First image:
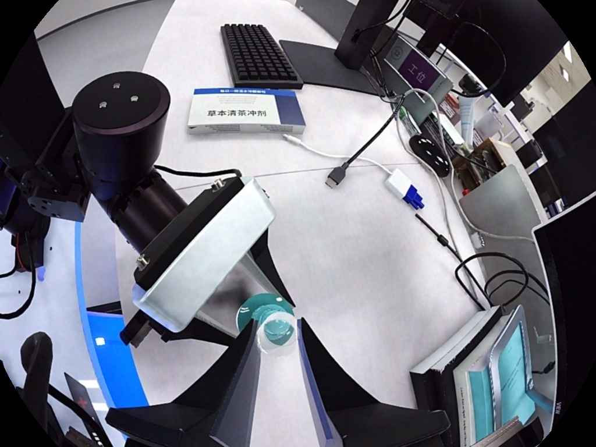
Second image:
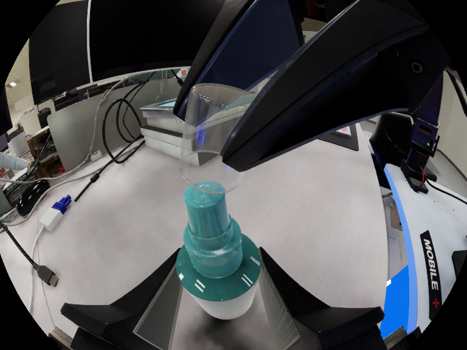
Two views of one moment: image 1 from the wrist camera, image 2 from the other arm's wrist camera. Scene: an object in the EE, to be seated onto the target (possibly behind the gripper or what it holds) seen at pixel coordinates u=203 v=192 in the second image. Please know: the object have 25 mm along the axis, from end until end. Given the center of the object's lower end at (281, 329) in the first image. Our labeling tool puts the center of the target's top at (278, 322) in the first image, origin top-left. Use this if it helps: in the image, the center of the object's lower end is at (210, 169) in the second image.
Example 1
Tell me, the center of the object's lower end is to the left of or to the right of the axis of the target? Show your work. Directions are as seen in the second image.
Leading end at (210, 169), target at (203, 192)
Gap along the axis ≈ 7.4 mm
Pushed straight on, it lands at (212, 188)
Its miss has a component of 9.6 px to the right
Scale that way ≈ 2.92 px/mm
Offset = 9.6 / 2.92 = 3.3 mm
Answer: Right
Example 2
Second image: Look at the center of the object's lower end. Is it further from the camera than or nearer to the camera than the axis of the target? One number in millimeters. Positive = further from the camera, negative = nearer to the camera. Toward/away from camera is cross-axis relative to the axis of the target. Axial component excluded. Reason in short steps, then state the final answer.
Leading end at (210, 169), target at (203, 192)
Gap along the axis ≈ 7.4 mm
Pushed straight on, it lands at (212, 188)
Its miss has a component of 3.0 px further from the camera
Scale that way ≈ 1.8 px/mm
Offset = 3.0 / 1.8 = 1.7 mm
Answer: 1.7
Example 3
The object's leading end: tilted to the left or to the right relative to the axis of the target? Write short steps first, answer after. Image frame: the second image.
Leading end at (210, 169)
20 mm back along its center line: (224, 111)
If it were straight, that would be at (205, 107)
The difference has a component of 18.1 px to the right
At about 3.78 px/mm, that's 18.1 / 3.78 = 4.8 mm
Its back end leans asin(4.8 / 20) = 14° that way, so its leading end points to the left
Answer: Left
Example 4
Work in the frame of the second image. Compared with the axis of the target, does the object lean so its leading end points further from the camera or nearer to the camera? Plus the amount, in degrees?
11° further
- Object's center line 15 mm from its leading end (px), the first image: (279, 334)
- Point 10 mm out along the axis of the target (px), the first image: (282, 323)
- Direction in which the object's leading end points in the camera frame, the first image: [0.01, 0.28, 0.96]
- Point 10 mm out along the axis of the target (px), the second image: (200, 166)
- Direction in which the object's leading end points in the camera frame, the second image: [-0.25, 0.73, 0.64]
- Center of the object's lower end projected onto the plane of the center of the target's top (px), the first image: (278, 328)
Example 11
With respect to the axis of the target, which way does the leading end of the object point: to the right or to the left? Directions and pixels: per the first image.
Right
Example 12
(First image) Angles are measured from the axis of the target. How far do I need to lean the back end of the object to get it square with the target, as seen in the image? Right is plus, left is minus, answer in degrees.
16°
